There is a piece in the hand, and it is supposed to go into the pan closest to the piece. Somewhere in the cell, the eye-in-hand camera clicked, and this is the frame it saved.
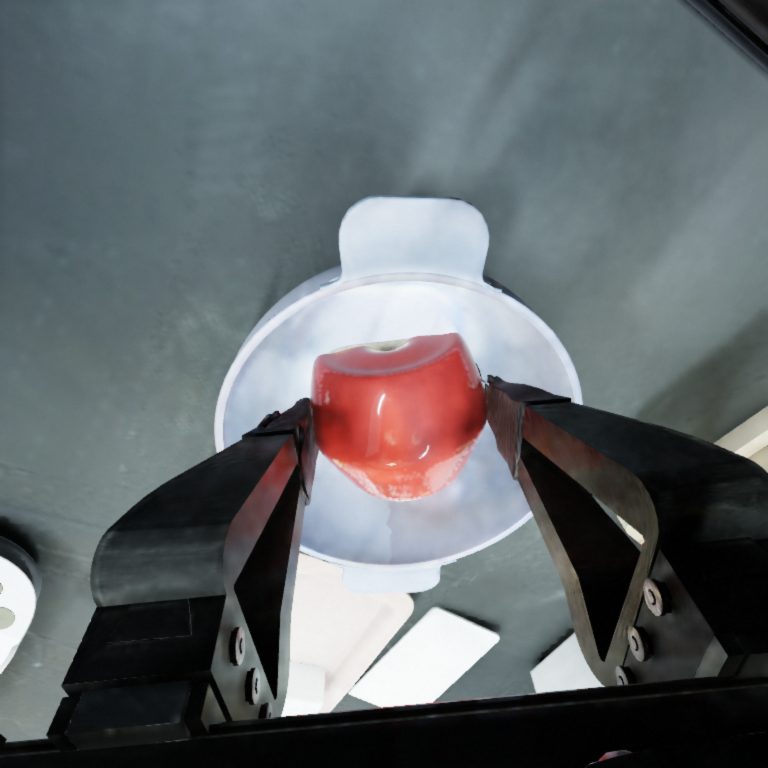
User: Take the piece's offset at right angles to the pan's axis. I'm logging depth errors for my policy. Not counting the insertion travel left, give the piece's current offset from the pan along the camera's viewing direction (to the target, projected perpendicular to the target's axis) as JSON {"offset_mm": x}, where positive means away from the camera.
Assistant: {"offset_mm": -17.3}

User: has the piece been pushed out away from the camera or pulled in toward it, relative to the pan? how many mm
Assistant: pulled in toward the camera, 17.3 mm

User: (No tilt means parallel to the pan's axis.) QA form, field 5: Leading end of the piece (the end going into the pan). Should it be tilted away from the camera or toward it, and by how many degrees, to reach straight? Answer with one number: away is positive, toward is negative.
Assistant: -4°

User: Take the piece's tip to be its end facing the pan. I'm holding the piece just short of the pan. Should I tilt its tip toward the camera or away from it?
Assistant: Toward the camera.

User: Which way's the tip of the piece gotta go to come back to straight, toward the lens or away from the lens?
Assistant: Toward
